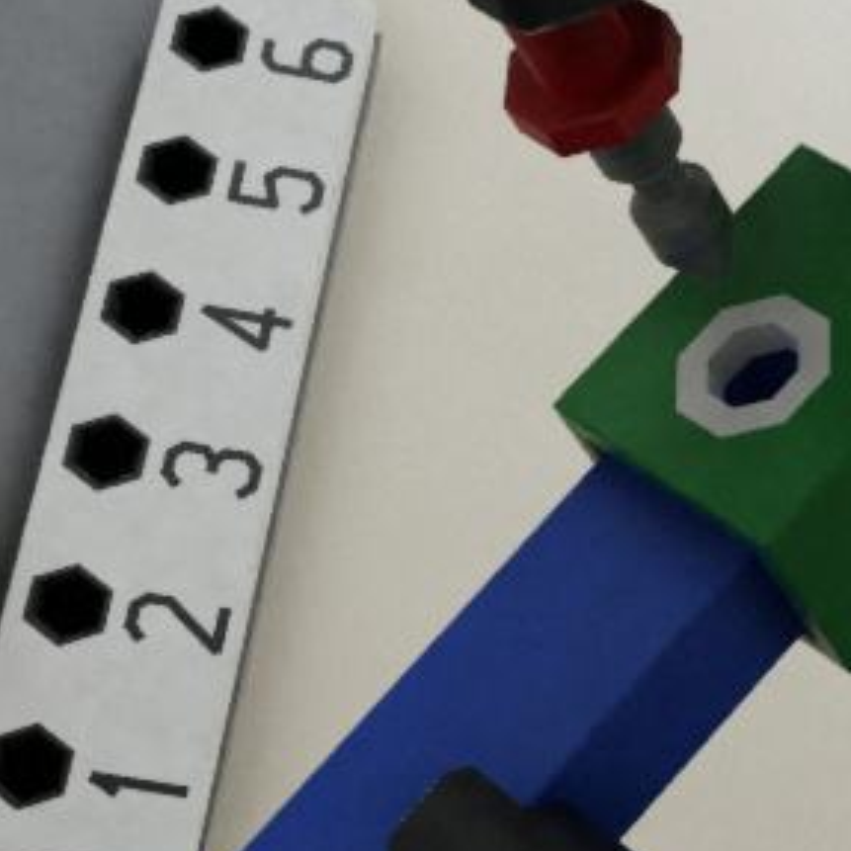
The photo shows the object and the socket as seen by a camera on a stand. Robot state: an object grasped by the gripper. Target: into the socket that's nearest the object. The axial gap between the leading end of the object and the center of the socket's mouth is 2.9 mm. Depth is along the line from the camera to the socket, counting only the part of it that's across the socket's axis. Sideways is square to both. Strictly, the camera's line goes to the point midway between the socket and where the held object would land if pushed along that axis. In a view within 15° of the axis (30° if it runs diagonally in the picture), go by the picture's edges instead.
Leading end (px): (713, 264)
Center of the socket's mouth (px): (753, 365)
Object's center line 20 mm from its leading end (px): (593, 72)
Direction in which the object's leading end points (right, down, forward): [0.36, 0.56, 0.75]
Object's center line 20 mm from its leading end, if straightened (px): (592, 70)
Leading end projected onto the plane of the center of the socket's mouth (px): (729, 290)
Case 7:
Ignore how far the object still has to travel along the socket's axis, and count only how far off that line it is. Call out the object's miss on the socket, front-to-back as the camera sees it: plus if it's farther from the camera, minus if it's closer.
+7 mm
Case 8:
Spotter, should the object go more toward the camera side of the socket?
Yes
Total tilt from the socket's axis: 1°
